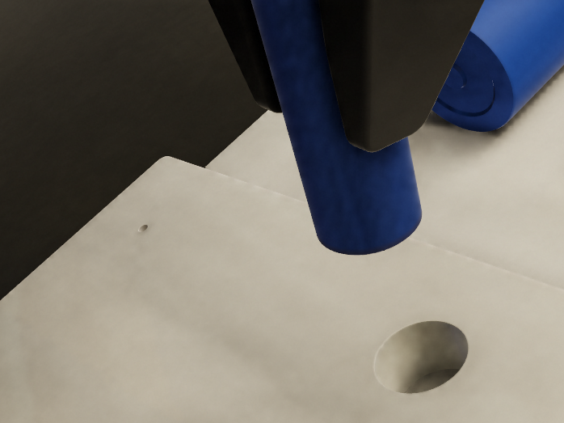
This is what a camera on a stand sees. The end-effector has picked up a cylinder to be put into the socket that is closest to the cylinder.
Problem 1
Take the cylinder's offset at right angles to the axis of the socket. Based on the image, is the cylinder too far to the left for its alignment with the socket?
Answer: No
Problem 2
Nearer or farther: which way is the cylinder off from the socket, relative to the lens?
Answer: Nearer
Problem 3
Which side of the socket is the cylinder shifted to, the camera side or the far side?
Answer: The camera side, 3 mm.
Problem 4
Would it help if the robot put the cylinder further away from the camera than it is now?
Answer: Yes
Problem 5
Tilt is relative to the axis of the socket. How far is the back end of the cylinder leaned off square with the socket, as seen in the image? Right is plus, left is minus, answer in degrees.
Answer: 9°
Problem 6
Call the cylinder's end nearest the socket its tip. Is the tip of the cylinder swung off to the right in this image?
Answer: No.
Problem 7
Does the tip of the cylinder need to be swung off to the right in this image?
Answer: Yes.
